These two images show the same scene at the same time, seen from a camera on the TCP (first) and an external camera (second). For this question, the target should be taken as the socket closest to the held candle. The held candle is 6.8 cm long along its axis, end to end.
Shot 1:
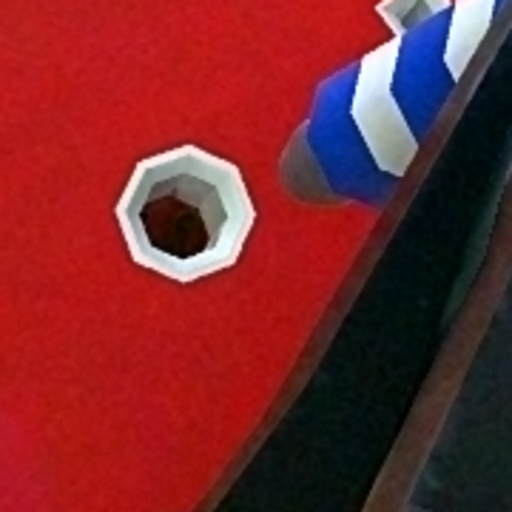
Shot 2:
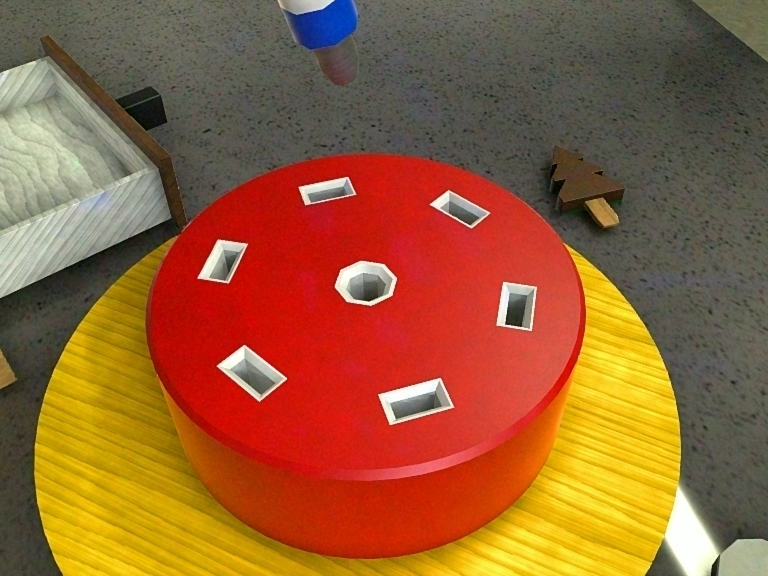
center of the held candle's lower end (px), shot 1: (306, 173)
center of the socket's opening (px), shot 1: (186, 212)
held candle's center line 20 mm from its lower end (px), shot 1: (426, 108)
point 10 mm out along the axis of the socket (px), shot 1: (203, 191)
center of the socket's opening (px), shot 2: (365, 282)
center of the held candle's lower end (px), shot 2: (345, 76)
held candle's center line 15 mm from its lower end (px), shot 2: (320, 11)
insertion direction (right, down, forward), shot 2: [0.01, 0.69, 0.73]
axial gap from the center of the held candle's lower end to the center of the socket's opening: 51 mm
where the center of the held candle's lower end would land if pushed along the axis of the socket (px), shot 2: (354, 259)
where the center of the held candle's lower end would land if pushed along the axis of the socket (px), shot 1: (198, 288)
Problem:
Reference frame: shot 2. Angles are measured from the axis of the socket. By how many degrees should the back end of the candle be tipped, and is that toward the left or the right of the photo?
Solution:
15.3°, toward the right.
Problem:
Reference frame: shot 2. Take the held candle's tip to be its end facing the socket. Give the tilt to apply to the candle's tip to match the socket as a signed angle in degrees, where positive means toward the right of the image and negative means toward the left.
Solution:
-15.3°
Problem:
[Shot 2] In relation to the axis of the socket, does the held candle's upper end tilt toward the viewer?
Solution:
yes
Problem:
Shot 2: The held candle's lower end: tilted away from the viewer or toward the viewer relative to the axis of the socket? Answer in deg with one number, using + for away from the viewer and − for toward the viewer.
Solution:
4.5
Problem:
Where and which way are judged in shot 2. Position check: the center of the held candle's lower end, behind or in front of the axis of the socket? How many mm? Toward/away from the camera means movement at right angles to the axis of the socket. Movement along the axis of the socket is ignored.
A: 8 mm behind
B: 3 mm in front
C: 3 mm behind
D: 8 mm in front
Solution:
A
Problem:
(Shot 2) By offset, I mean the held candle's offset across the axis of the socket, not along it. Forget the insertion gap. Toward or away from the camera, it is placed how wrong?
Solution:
Too far away from the camera
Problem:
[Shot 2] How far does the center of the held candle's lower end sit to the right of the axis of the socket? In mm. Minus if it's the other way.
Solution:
-3
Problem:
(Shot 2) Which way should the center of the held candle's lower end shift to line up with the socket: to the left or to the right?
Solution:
right
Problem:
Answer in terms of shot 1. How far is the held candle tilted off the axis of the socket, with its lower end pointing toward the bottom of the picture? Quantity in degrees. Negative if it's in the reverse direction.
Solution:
3.3
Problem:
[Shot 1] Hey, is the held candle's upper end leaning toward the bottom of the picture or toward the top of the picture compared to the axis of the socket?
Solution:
up
